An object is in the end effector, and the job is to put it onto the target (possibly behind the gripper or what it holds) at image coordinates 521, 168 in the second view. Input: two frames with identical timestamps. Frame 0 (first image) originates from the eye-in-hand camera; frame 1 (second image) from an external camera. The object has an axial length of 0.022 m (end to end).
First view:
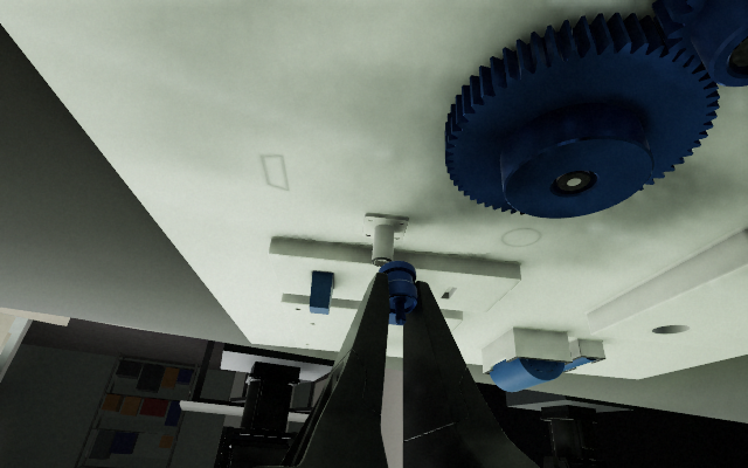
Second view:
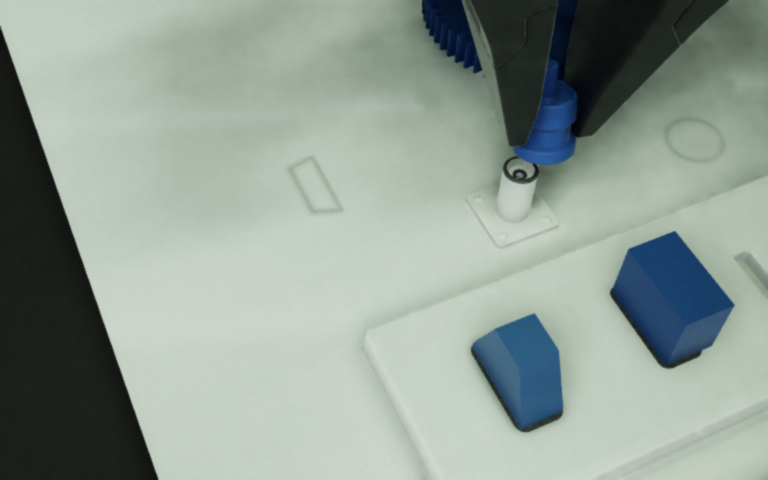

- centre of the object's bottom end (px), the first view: (396, 272)
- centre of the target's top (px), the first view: (382, 263)
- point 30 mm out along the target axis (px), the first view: (377, 339)
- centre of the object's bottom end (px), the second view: (543, 149)
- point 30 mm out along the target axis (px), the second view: (540, 75)
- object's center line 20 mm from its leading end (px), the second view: (549, 72)
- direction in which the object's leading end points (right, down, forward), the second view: [0.04, 0.80, 0.60]
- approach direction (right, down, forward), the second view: [-0.03, 0.59, 0.80]
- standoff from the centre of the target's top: 4 mm
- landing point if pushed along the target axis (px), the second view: (541, 159)
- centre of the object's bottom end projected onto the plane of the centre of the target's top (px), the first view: (397, 264)

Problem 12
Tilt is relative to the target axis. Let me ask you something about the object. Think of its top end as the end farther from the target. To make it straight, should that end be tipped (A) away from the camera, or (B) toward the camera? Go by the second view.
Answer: B

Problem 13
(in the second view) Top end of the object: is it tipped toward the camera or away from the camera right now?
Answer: away

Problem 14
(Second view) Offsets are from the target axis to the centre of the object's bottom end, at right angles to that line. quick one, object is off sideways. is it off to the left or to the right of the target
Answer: to the right

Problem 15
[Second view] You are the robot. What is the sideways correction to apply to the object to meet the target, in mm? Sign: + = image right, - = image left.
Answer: -4 mm

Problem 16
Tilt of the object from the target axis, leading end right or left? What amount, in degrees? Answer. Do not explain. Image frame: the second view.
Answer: right, 7°

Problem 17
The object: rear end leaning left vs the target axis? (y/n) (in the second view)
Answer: yes

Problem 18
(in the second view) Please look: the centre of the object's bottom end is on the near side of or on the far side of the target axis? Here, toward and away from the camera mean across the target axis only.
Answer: far side

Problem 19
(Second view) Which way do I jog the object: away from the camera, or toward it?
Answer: toward

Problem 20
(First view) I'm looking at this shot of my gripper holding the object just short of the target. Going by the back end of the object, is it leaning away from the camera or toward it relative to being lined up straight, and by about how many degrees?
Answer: Toward the camera, 16°

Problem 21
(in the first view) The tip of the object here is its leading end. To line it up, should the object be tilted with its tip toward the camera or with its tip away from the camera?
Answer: Tilt it 16° with its tip toward the camera.
